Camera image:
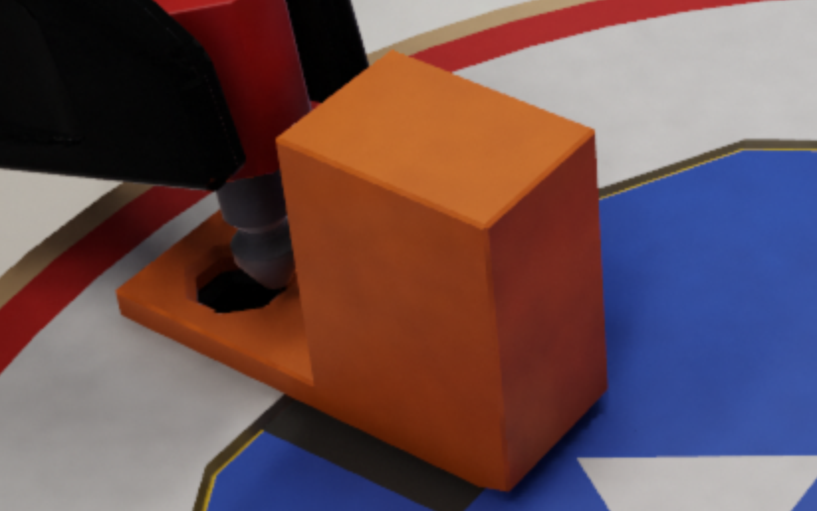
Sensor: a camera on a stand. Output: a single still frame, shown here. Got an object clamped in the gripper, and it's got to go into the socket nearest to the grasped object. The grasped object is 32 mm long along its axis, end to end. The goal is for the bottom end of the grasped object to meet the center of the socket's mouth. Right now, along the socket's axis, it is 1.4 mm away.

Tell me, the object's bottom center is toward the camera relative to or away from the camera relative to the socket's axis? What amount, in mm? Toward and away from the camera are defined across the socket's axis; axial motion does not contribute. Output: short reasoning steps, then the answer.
Bottom at (277, 282), socket at (240, 276)
Gap along the axis ≈ 1.4 mm
Pushed straight in, it lands at (280, 294)
Its miss has a component of 25.5 px toward the camera
Scale that way ≈ 7.56 px/mm
Offset = 25.5 / 7.56 = 3.4 mm
Final answer: 3.4 mm toward

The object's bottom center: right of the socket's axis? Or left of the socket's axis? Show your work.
Bottom at (277, 282), socket at (240, 276)
Gap along the axis ≈ 1.4 mm
Pushed straight in, it lands at (280, 294)
Its miss has a component of 35.9 px right
Scale that way ≈ 11.98 px/mm
Offset = 35.9 / 11.98 = 3.0 mm
Final answer: Right

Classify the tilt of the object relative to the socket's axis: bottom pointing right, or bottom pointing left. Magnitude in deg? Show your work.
Bottom at (277, 282)
20 mm back along its center line: (227, 90)
If it were straight, that would be at (246, 96)
The difference has a component of 16.9 px left
At about 12.84 px/mm, that's 16.9 / 12.84 = 1.3 mm
Its tail end leans asin(1.3 / 20) = 4° that way, so its bottom points right
Final answer: 4° right

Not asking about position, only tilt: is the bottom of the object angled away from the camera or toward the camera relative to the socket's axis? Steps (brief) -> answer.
Bottom at (277, 282)
20 mm back along its center line: (227, 90)
If it were straight, that would be at (246, 96)
The difference has a component of 10.2 px away from the camera
At about 7.33 px/mm, that's 10.2 / 7.33 = 1.4 mm
Its tail end leans asin(1.4 / 20) = 4° that way, so its bottom points toward the camera
Final answer: Toward
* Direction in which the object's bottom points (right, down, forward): [0.06, 0.82, 0.57]
